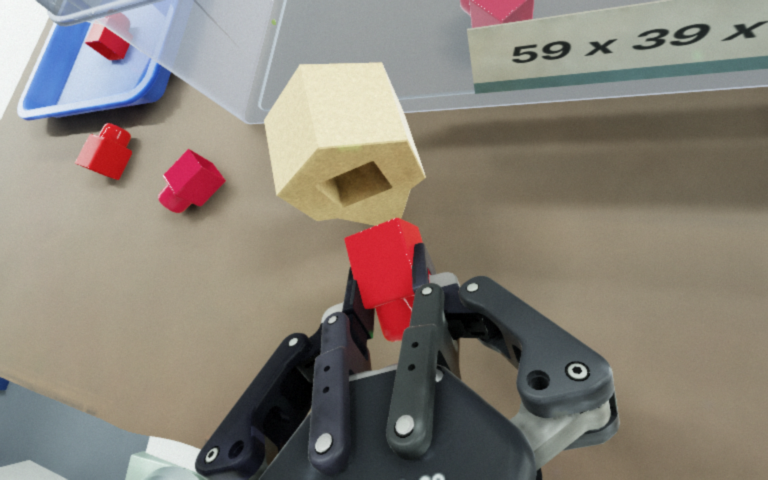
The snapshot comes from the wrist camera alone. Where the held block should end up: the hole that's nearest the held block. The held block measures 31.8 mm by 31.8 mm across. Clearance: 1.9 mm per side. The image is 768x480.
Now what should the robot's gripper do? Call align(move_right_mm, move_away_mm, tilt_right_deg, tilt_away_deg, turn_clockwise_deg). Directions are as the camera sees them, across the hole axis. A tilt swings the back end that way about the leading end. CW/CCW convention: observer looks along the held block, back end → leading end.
align(-7.8, 1.2, 0, -7, 8)

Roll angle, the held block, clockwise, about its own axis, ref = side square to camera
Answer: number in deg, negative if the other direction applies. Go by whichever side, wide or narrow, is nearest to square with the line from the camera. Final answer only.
-21

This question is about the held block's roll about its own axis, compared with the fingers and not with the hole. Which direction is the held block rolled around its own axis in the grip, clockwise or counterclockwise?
Counterclockwise
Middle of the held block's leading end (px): (382, 232)
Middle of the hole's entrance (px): (355, 186)
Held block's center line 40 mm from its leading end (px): (402, 304)
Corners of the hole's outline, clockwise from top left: (313, 185), (373, 160), (393, 187), (341, 208)
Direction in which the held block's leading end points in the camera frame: [-0.25, -0.94, 0.24]
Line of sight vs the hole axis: 60°
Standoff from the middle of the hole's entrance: 32.0 mm
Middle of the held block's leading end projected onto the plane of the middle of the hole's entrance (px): (368, 182)
